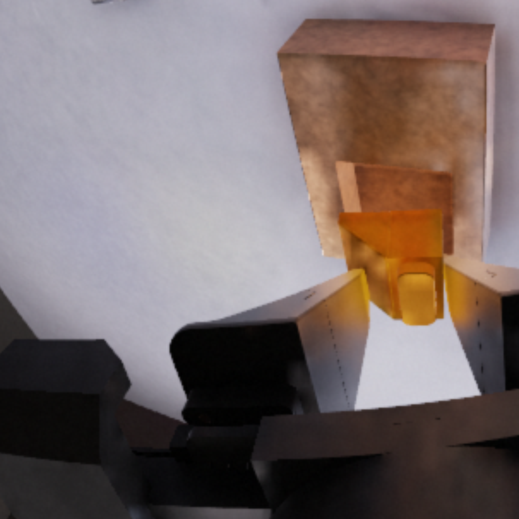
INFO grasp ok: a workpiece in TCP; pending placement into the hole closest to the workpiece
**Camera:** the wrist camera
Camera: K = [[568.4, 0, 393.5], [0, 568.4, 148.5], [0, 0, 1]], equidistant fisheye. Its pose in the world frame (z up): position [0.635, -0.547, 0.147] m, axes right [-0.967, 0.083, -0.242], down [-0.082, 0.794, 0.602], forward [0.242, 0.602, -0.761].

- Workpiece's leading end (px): [394, 244]
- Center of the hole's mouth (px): [396, 210]
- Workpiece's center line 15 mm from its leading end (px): [392, 280]
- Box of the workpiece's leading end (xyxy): [338, 208, 443, 276]
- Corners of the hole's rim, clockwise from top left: [334, 160], [452, 171], [453, 255], [350, 242]
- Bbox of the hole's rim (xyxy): [334, 160, 453, 255]
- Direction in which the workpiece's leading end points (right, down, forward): [0.04, -0.62, 0.78]
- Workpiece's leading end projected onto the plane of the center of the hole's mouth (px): [396, 236]
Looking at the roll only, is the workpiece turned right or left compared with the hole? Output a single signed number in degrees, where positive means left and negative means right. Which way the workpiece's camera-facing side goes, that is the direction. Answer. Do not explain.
-1
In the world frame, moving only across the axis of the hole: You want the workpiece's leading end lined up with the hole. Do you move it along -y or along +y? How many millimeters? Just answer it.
12.0 mm -y
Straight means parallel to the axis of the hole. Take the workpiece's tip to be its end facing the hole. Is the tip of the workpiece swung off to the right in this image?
No.
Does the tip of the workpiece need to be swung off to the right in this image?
Yes.
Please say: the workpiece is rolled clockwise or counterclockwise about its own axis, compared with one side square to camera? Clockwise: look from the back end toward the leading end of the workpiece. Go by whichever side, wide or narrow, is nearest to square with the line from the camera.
Counterclockwise
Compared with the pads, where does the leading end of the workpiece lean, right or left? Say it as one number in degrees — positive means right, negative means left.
6
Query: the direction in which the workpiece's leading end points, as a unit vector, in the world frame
[0.20, -0.02, -0.98]
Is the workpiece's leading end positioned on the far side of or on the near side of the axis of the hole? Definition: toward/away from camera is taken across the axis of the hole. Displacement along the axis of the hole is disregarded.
Far side
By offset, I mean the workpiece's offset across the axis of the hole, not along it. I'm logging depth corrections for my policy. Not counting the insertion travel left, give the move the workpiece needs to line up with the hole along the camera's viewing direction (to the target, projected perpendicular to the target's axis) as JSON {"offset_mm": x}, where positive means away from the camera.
{"offset_mm": -11.8}
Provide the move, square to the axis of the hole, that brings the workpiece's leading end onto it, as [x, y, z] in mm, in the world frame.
[-1.0, -12.0, 0.0]
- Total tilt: 12 degrees
